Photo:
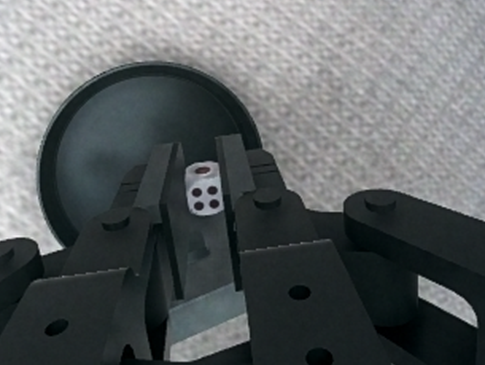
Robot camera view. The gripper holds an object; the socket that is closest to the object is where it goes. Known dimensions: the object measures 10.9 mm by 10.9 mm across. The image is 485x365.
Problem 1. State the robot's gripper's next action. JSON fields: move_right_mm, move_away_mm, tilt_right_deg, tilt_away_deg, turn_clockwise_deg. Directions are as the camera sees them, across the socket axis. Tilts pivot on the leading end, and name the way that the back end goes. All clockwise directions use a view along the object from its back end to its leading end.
{"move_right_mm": -10.0, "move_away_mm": -2.3, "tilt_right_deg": -8, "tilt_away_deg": -1, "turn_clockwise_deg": -13}
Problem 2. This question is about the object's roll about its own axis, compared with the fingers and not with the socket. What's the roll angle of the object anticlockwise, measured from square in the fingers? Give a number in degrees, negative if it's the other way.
+0.3
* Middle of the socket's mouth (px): (184, 249)
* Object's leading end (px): (207, 204)
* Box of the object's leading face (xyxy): [188, 192, 228, 218]
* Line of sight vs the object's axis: 58.4°
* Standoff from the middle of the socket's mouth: 9.8 mm
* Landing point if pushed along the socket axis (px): (216, 232)
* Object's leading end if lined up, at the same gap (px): (174, 222)
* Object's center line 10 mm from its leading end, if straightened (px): (198, 175)
